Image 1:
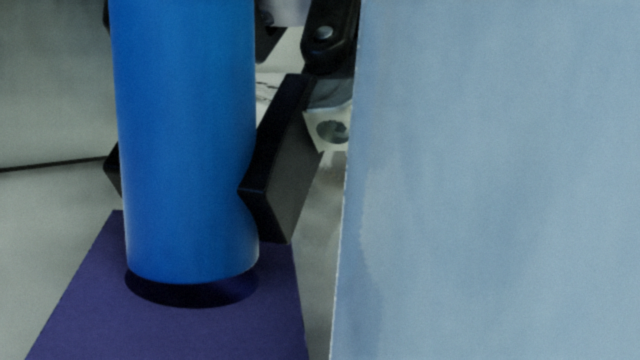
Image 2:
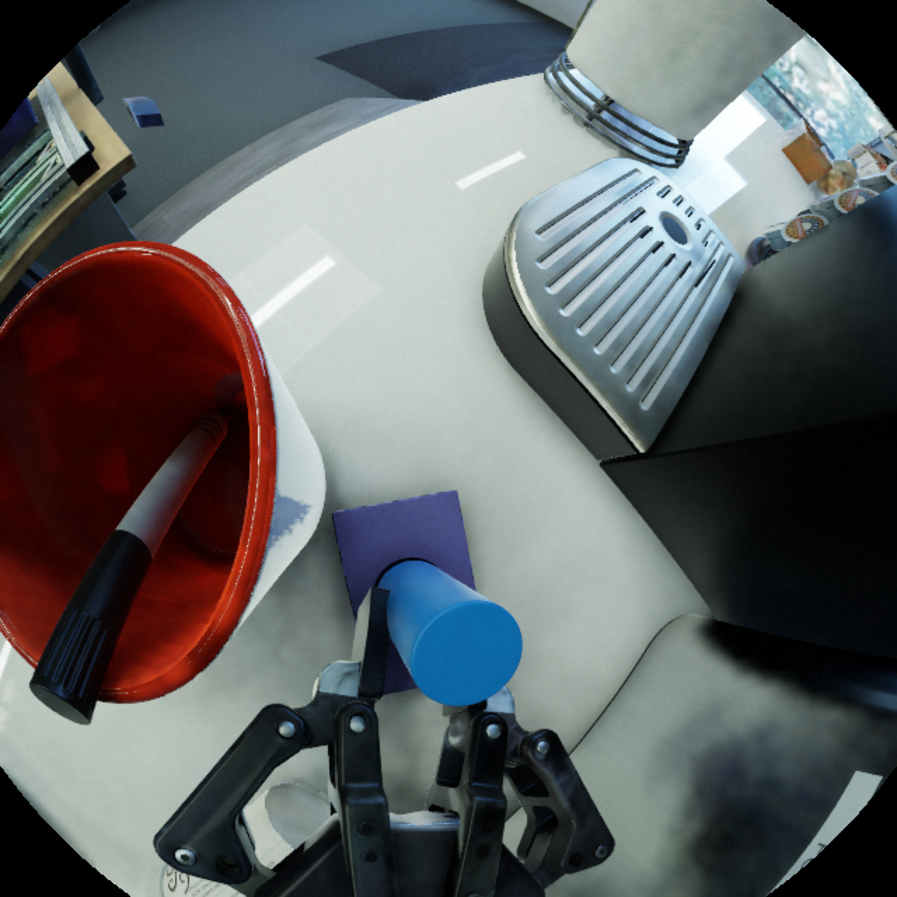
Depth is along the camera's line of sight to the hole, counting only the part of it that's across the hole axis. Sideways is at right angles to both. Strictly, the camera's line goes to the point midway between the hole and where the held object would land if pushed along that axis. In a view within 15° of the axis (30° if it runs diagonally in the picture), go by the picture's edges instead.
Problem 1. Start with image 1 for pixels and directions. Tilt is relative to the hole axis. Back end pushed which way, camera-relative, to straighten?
Toward the camera.
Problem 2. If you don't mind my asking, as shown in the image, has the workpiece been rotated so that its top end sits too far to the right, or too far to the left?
Its top end sits 5.5° too far to the left.
